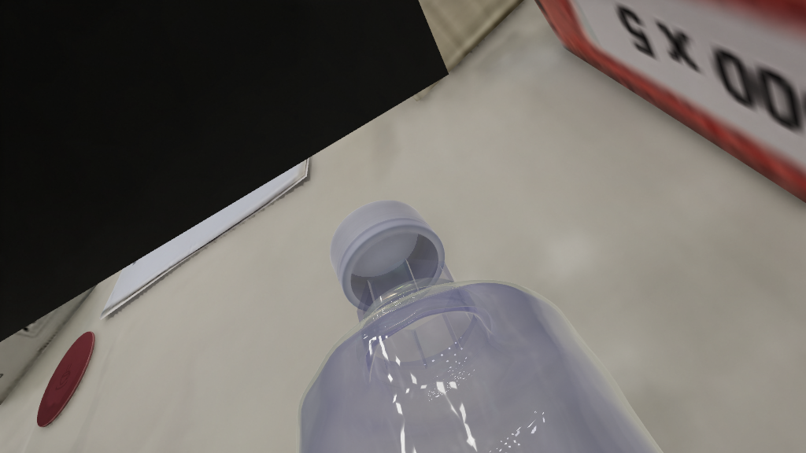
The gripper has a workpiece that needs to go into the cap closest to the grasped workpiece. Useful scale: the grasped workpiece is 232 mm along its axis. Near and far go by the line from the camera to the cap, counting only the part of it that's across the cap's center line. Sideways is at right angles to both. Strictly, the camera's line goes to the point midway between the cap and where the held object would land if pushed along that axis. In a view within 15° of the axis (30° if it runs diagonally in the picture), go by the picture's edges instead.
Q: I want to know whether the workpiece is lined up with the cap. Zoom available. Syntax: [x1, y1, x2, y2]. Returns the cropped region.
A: [240, 103, 590, 453]
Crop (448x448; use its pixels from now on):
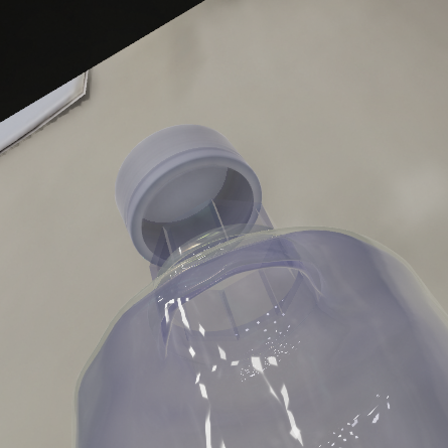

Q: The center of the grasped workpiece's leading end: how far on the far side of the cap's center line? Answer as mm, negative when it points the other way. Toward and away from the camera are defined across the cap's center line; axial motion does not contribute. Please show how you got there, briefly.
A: Leading end at [216, 249], cap at [199, 215]
Gap along the axis ≈ 17.5 mm
Pushed straight in, it lands at [184, 196]
Its miss has a component of 24.7 px nearer to the camera
Scale that way ≈ 3.44 px/mm
Offset = 24.7 / 3.44 = 7.2 mm
Final answer: -7.2

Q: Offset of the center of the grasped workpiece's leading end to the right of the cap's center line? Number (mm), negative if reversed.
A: -0.5

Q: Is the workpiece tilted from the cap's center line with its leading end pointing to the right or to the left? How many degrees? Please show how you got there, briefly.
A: Leading end at [216, 249]
20 mm back along its center line: [247, 337]
If it were straight, that would be at [264, 329]
The difference has a component of 18.8 px to the left
At about 6.28 px/mm, that's 18.8 / 6.28 = 3.0 mm
Its tail end leans asin(3.0 / 20) = 9° that way, so its leading end points to the right
Final answer: right, 9°

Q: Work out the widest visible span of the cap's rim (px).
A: 120 px

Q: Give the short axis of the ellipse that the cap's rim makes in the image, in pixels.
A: 86 px

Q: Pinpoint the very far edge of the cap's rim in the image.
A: [220, 250]

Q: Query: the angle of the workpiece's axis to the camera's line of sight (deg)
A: 47°

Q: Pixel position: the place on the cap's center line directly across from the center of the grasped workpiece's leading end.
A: [232, 269]
